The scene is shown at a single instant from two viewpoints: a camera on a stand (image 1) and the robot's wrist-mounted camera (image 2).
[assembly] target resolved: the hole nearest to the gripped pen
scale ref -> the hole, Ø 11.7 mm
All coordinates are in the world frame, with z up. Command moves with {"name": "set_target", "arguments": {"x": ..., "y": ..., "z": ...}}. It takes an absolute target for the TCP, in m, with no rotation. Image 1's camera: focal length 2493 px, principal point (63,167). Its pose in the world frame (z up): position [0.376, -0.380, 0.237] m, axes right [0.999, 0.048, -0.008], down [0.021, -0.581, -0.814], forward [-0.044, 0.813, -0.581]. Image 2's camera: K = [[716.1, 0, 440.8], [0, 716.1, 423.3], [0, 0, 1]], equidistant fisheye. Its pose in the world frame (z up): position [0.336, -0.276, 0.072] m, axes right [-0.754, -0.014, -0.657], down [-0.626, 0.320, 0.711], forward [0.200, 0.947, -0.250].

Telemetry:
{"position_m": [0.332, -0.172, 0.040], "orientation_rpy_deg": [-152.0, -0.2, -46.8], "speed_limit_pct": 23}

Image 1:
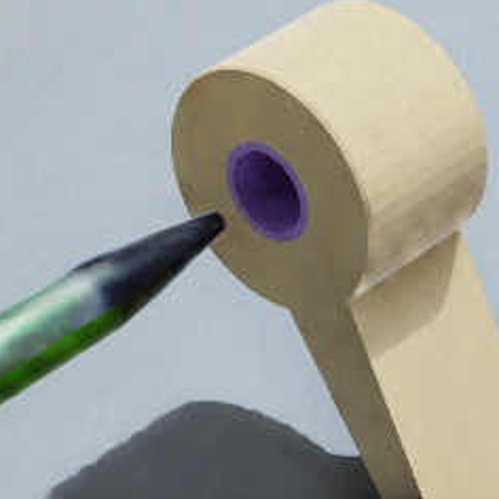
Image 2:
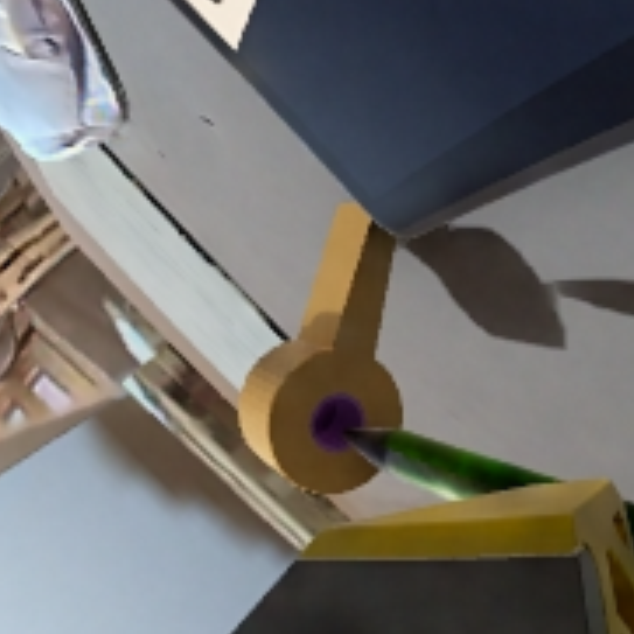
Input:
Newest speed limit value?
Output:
23%
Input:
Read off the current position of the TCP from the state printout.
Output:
[0.332, -0.172, 0.040]
